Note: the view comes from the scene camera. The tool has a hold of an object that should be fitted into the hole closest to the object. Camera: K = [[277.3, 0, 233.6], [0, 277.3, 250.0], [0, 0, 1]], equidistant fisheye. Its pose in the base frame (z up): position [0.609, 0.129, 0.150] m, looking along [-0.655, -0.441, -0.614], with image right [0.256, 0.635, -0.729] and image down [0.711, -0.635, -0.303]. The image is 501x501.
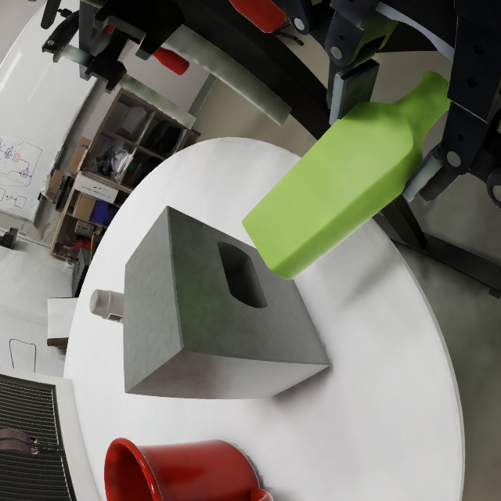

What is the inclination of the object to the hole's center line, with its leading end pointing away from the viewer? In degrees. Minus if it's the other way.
-4
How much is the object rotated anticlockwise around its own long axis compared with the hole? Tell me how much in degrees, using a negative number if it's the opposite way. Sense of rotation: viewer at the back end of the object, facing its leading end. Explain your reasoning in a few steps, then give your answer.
Across its leading end, its midline runs from [250, 222] to [286, 280]
Matched to the hole, that would run from [256, 225] to [280, 278]
So it's rolled about 14° anticlockwise
Answer: 14
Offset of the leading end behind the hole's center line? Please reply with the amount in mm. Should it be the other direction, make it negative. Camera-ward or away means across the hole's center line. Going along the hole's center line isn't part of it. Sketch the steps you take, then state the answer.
Leading end at [267, 249], hole at [241, 273]
Gap along the axis ≈ 19.5 mm
Pushed straight in, it lands at [241, 273]
Its miss has a component of 0.4 px toward the viewer
Scale that way ≈ 0.91 px/mm
Offset = 0.4 / 0.91 = 0.4 mm
Answer: -0.4
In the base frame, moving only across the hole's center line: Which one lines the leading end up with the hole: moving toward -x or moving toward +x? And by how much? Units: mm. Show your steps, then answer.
Move toward the bottom of the picture ≈ -0.1 mm, along [0.75, 0.00, -0.67]
Move away from the viewer ≈ 0.5 mm, along [-0.67, 0.00, -0.75]
x: -0.1 × 0.75 + 0.5 × -0.67 = -0.4 mm
Answer: -x, 0.4 mm
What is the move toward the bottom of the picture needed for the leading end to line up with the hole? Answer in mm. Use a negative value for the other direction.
-0.1
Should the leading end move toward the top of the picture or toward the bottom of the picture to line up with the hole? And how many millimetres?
up, 0.1 mm
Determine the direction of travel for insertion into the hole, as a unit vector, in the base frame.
[0.00, -1.00, 0.00]
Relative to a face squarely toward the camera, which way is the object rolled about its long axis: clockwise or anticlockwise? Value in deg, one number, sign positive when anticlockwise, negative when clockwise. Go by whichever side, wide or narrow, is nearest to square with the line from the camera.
-30
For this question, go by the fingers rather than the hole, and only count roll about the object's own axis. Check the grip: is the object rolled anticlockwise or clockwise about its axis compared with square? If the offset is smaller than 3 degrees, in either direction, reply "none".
clockwise
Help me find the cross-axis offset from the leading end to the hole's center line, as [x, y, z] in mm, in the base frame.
[-0.4, 0.0, -0.3]
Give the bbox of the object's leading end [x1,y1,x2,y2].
[241, 220, 292, 281]
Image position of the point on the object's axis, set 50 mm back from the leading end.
[344, 179]
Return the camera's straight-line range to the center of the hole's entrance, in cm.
14.4 cm
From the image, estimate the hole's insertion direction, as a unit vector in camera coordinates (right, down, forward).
[-0.63, 0.63, 0.44]
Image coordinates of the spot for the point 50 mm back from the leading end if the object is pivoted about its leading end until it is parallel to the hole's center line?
[343, 177]
